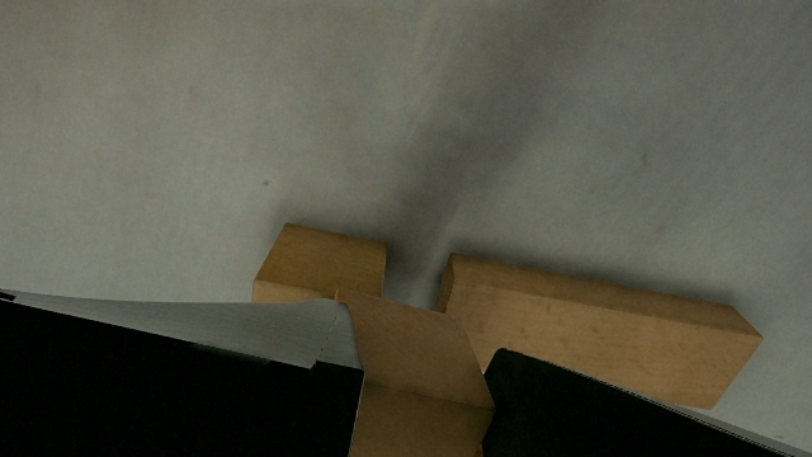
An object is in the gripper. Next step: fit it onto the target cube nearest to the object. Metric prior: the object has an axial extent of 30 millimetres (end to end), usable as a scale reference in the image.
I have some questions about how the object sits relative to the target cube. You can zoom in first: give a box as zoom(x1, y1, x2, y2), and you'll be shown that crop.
zoom(190, 17, 630, 457)
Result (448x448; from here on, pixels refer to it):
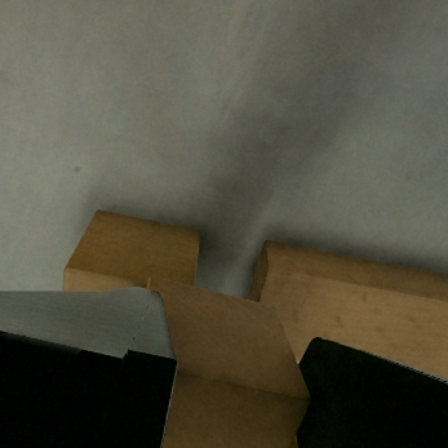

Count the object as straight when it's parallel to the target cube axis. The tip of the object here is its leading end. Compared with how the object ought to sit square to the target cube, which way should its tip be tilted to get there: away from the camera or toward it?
Toward it

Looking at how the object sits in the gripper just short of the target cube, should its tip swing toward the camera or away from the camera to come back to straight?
Its tip should swing 8.0° toward the camera.

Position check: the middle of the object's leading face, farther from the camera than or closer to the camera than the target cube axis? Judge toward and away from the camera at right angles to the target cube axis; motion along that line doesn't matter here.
closer

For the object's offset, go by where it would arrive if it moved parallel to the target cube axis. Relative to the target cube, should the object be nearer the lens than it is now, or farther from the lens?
Farther

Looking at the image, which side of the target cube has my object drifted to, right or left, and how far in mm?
Right, 17.7 mm

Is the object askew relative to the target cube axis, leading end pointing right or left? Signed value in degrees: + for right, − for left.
-4.5

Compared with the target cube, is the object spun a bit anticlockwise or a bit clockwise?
clockwise

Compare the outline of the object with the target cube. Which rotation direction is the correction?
Counterclockwise

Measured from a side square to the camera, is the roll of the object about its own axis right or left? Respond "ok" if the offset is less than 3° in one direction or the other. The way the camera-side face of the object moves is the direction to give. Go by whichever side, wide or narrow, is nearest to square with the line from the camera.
right

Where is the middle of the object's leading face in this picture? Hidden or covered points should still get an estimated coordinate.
[195, 344]

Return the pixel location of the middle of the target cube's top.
[121, 330]

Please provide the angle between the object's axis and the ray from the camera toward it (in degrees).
35.9

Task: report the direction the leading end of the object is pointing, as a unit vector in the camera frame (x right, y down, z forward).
[-0.09, -0.35, 0.93]

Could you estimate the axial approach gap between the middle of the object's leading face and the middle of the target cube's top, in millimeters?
4.7

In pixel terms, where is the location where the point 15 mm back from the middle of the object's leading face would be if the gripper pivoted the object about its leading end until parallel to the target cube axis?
[191, 396]

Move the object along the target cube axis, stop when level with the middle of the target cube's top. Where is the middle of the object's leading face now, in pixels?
[196, 330]
